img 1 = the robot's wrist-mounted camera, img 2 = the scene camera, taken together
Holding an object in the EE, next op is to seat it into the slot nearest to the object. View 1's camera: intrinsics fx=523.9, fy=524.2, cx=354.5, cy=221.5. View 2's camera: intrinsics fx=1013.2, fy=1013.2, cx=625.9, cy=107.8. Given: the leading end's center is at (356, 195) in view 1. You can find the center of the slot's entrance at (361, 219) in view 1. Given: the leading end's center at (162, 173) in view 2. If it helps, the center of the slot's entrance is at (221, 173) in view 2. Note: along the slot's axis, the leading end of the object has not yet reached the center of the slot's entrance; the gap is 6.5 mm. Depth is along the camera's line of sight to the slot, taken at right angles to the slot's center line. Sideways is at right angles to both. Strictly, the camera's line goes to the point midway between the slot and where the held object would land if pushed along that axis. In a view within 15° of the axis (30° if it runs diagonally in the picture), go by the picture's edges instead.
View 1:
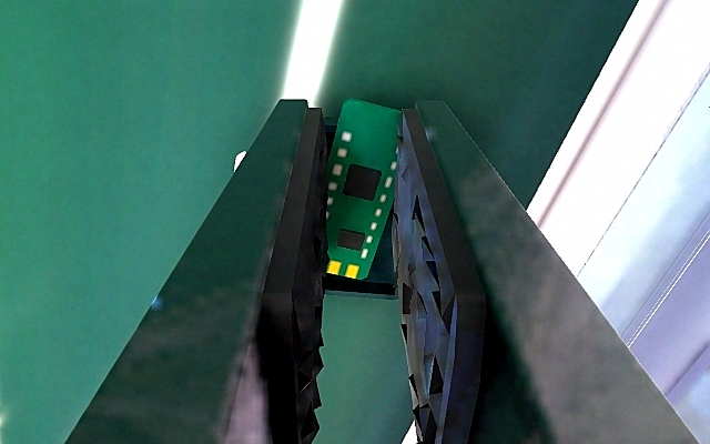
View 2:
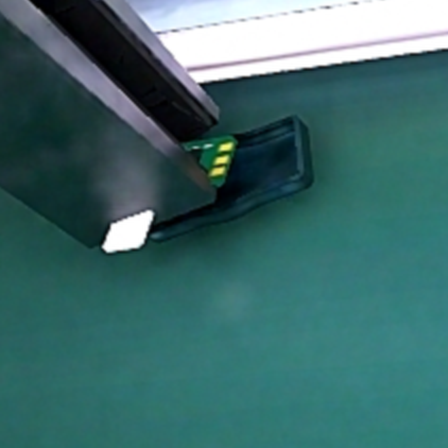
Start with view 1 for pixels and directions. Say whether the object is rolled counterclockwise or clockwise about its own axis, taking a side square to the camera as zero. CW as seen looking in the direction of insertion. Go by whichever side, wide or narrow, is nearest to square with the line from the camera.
clockwise
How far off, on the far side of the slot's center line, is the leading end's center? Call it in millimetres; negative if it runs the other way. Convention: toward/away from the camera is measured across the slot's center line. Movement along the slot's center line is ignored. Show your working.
View 1: leading end at (356, 195), slot at (361, 219)
View 2: leading end at (162, 173), slot at (221, 173)
Let g be the gap along the axis, d the offset away from view 1's camera, and s the offset to the right in view 1
s ≈ -1.8 mm
In view 1 it looks -3.5 mm out along the axis: 0.5 g + 0.86 d + 0.02 s = -3.5
In view 2 it looks 7.7 mm out along the axis: 0.7 g - 0.52 d + 0.49 s = 7.7
Solving: g = 6.5 mm, d = -7.8 mm
Answer: -7.8
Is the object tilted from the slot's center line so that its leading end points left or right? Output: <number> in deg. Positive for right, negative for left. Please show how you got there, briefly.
Leading end at (356, 195)
10 mm back along its center line: (356, 229)
If it were straight, that would be at (347, 228)
The difference has a component of 9.5 px right
At about 7.4 px/mm, that's 9.5 / 7.4 = 1.3 mm
Its back end leans asin(1.3 / 10) = 7° that way, so its leading end points left
Answer: -7
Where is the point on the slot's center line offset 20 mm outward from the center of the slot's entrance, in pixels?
(345, 291)
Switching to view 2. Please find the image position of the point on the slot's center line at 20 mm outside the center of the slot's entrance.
(158, 120)
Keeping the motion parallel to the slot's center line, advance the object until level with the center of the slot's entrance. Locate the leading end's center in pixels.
(183, 189)
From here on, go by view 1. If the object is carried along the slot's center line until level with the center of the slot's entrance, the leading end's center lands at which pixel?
(361, 176)
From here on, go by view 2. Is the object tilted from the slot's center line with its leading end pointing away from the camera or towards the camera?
towards
